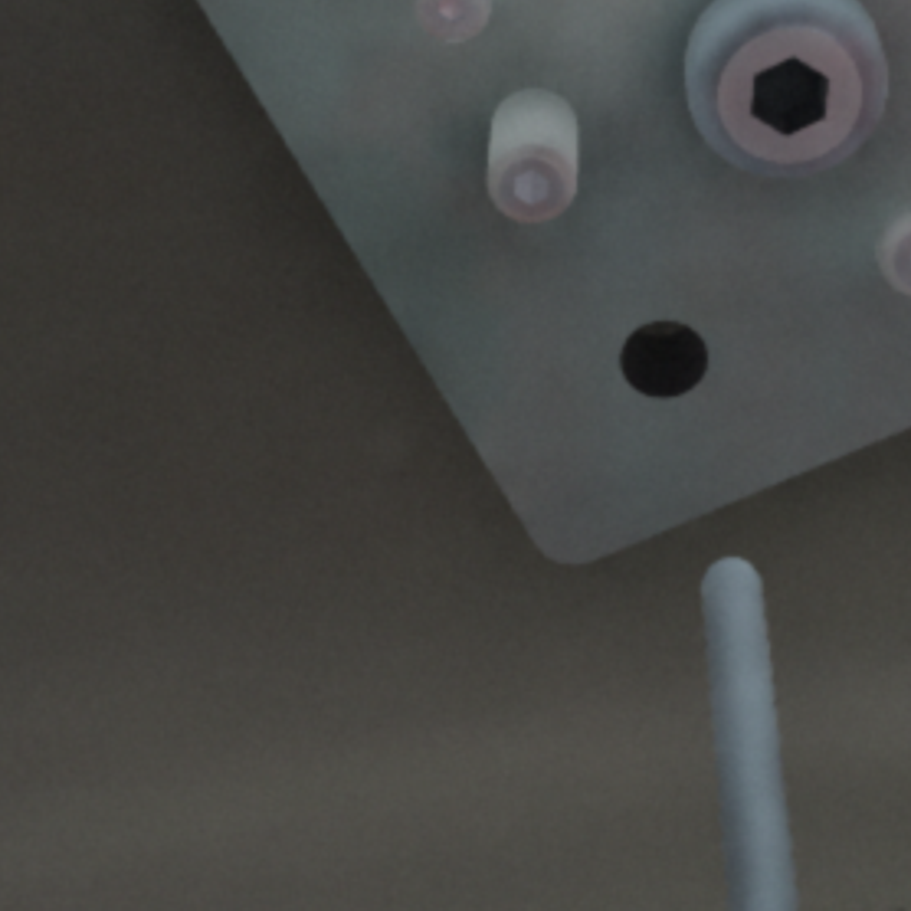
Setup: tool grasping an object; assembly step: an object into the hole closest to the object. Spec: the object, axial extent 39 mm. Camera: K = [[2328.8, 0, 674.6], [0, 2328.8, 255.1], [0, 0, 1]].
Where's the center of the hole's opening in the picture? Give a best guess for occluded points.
x=664, y=359

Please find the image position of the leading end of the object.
x=730, y=579

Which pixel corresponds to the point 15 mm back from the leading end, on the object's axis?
x=748, y=753

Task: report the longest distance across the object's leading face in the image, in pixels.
63

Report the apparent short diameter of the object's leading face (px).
51

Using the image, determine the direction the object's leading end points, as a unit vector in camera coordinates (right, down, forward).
[-0.04, -0.46, 0.89]

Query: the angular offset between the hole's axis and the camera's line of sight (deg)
28.7

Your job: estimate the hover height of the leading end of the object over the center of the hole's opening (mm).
30

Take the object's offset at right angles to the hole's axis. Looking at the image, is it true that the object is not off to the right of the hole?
No

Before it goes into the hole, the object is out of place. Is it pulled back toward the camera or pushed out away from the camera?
Pulled back

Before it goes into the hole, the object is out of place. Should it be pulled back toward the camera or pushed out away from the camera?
Pushed out

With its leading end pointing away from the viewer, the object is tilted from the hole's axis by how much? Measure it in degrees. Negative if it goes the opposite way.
-1.2
